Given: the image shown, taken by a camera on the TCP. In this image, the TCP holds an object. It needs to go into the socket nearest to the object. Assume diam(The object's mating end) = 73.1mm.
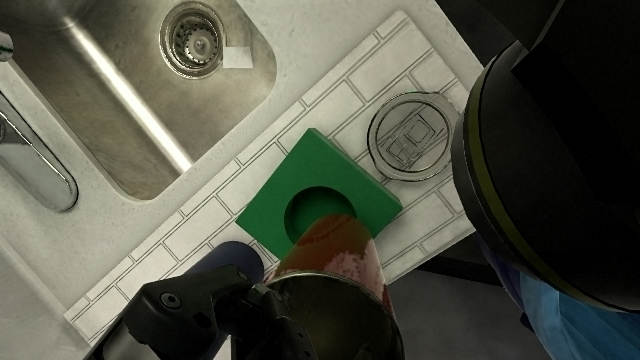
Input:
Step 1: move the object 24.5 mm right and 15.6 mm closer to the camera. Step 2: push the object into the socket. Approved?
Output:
Not yet. That move goes the wrong way. Shift the object 24.5 mm left and 15.6 mm closer to the camera. Then slide it straight in.

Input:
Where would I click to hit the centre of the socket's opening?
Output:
(320, 222)

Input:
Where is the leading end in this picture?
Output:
(338, 247)

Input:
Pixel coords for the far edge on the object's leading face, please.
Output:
(328, 278)

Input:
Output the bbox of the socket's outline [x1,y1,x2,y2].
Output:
[284, 186, 357, 257]

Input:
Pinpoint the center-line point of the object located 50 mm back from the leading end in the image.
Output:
(333, 270)

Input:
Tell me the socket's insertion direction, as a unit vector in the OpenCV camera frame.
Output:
[0.14, -0.18, 0.97]

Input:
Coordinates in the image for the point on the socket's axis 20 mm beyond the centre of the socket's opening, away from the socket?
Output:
(316, 229)

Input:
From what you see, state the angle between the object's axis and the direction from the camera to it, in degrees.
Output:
22°

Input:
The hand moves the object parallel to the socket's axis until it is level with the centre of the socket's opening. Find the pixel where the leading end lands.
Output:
(339, 244)

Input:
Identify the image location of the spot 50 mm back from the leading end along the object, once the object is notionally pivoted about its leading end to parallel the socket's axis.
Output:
(333, 272)
